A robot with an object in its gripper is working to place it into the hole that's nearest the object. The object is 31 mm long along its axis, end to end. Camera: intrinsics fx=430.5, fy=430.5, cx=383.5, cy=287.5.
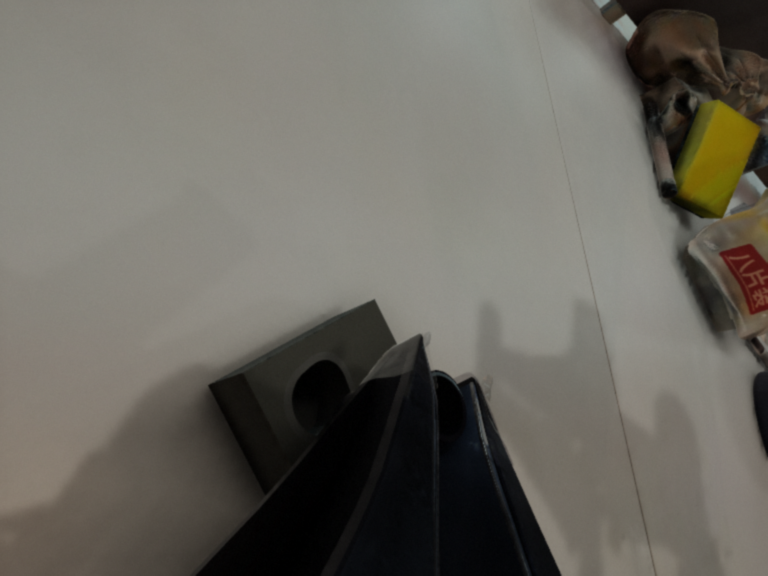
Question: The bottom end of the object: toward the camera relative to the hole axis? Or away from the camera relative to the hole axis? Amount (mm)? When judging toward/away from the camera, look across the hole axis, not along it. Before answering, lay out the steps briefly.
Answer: Leading end at x=354, y=424, hole at x=324, y=396
Gap along the axis ≈ 7.1 mm
Pushed straight in, it lands at x=339, y=426
Its miss has a component of 12.1 px away from the camera
Scale that way ≈ 3.2 px/mm
Offset = 12.1 / 3.2 = 3.8 mm
Final answer: Away, 3.8 mm
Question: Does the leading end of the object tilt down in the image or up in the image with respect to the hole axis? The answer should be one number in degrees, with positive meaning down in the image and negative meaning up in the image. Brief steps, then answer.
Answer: Leading end at x=354, y=424
30 mm back along its center line: x=441, y=401
If it were straight, that would be at x=438, y=417
The difference has a component of 15.0 px up in the image
At about 5.03 px/mm, that's 15.0 / 5.03 = 3.0 mm
Its tail end leans asin(3.0 / 30) = 6° that way, so its leading end points down in the image
Final answer: 6
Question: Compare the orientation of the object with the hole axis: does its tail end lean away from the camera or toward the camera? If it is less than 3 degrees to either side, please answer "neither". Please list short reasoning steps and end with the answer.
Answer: If it were straight, the object would be seen about 35° from end-on
It's seen about 39° from end-on
Its tail end leans 39 - 35 = 4° away from the camera, so its leading end points toward the camera
Final answer: Away
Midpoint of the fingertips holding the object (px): x=428, y=370
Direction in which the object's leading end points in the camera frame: [-0.66, 0.37, 0.66]
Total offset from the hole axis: 8.9 mm
